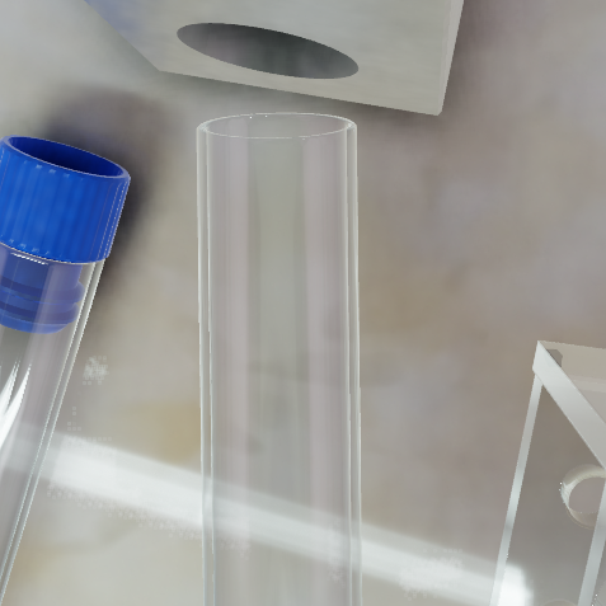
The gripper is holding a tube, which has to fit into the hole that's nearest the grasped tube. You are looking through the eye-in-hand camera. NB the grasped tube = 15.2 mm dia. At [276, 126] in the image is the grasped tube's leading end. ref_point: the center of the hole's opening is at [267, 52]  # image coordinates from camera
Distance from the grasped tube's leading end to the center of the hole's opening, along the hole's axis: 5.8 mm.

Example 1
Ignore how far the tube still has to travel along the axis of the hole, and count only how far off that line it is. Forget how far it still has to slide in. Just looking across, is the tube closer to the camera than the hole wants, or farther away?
farther away
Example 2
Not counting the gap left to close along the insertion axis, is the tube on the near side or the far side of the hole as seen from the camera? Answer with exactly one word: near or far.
far
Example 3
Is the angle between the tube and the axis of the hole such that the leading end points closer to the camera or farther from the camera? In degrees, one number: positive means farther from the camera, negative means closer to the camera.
1
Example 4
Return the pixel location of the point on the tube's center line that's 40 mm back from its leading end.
[281, 550]
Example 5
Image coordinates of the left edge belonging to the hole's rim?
[176, 34]
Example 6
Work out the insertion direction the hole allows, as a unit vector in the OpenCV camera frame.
[0.20, -0.98, 0.02]
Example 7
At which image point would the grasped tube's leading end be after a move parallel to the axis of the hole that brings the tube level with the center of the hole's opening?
[288, 67]
